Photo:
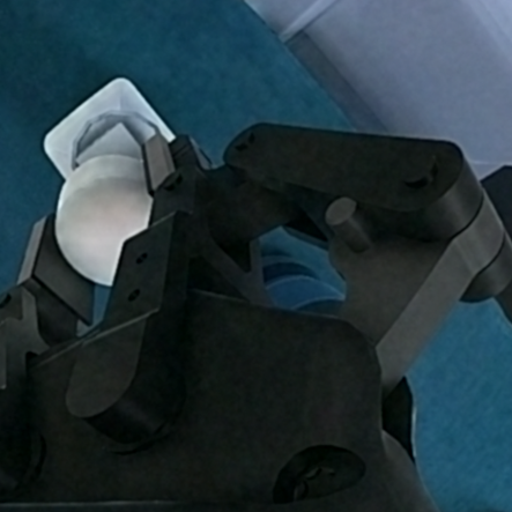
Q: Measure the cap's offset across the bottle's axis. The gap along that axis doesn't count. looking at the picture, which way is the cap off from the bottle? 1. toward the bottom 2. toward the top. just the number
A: 1
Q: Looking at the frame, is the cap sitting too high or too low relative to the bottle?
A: Too low
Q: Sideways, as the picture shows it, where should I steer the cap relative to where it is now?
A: Further right
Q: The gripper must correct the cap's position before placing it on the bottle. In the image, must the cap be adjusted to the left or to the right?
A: To the right
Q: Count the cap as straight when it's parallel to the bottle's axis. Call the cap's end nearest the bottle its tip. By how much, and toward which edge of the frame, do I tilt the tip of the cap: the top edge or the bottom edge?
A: 19° toward the bottom edge
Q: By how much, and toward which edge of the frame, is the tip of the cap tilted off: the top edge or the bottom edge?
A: 19° toward the top edge
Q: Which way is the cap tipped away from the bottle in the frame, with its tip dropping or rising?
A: rising
